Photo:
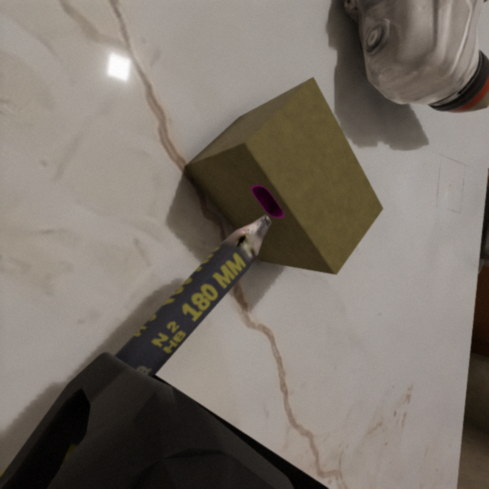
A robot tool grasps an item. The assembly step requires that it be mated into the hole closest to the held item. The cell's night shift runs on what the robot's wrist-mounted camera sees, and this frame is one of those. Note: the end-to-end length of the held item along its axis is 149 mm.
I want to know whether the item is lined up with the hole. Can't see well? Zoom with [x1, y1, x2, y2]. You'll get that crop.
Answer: [130, 180, 350, 400]
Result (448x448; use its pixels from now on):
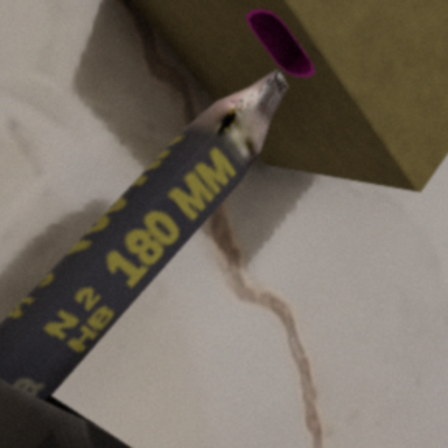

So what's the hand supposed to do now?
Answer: Shift the item 4.6 mm left and 12.1 mm to the far side. Then slide it straight in.

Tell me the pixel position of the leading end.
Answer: (282, 78)

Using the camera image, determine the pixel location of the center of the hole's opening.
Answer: (280, 44)

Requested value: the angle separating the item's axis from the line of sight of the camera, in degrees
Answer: 65 degrees

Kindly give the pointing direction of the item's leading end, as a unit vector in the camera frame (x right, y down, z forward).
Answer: [0.64, -0.70, 0.32]

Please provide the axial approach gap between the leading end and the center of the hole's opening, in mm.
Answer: 11.4 mm

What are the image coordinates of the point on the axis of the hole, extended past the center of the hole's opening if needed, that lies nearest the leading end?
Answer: (245, 82)

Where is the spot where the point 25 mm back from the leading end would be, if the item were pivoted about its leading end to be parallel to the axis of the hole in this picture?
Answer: (192, 180)

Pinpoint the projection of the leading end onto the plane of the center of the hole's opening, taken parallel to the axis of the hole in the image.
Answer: (318, 36)
